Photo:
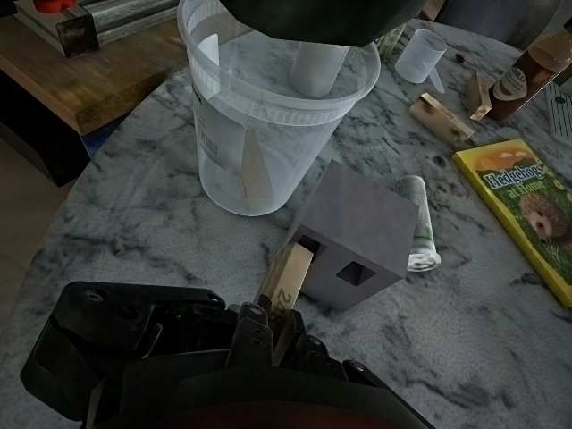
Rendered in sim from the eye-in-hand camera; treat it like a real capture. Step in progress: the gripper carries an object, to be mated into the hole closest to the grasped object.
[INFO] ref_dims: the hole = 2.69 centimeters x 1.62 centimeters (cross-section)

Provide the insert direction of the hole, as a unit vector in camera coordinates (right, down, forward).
[0.38, -0.74, 0.56]
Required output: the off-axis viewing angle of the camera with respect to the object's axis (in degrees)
66.7
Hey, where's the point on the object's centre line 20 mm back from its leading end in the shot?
[281, 280]
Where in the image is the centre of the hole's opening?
[308, 249]
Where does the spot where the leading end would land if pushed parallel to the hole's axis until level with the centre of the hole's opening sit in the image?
[297, 244]
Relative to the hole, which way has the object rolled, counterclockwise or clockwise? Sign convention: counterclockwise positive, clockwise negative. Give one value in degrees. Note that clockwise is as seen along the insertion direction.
-14.6
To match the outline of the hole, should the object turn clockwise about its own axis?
No
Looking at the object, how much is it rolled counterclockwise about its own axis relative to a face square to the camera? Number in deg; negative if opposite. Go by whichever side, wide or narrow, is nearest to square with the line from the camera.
-21.0
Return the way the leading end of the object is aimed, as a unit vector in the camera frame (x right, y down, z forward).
[0.39, -0.79, 0.48]
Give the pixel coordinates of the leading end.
[294, 251]
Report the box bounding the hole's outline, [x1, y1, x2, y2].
[290, 234, 327, 263]
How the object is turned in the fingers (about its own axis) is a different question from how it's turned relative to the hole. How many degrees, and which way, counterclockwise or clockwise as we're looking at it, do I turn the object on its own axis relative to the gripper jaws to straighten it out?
14.4 degrees counterclockwise
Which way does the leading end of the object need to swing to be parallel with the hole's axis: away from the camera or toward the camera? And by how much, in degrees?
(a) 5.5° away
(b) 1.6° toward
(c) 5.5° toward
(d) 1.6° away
a
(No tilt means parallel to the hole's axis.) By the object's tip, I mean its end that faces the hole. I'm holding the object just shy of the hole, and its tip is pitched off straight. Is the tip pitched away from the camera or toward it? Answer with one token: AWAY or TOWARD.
TOWARD
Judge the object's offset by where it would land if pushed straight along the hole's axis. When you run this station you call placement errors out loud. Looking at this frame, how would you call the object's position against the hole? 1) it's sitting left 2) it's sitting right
1
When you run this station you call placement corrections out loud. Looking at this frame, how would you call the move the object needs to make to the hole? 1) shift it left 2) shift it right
2
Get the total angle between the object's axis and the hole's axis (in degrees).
5.5
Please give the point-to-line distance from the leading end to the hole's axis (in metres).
0.007
